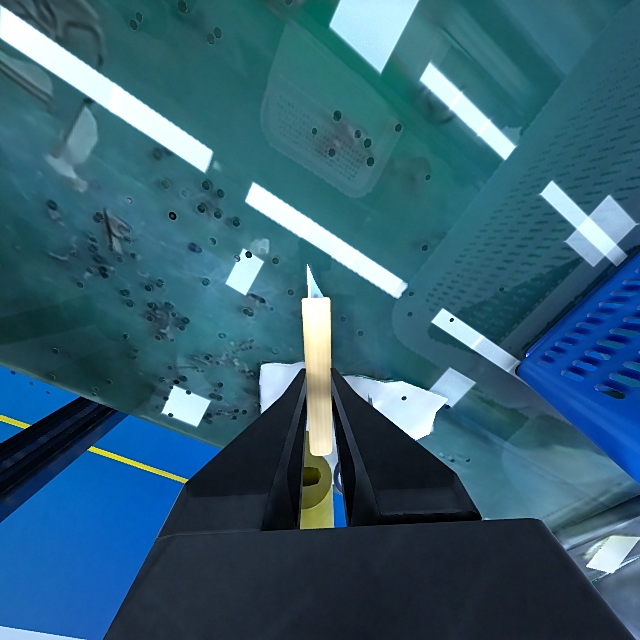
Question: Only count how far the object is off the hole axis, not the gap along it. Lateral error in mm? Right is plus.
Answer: 11.7 mm
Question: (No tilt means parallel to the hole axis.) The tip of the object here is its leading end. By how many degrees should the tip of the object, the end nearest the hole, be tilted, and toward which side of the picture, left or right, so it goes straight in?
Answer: 2° to the right
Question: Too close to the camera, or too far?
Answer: Too far.
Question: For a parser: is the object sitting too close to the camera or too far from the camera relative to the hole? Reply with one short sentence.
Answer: It is too far from the camera.
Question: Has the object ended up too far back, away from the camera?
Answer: Yes
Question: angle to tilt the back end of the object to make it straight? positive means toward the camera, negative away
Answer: +5°
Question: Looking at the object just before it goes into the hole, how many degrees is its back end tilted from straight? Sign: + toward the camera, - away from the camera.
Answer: -5°
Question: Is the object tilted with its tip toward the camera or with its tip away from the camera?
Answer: It's tilted 5° with its tip toward the camera.
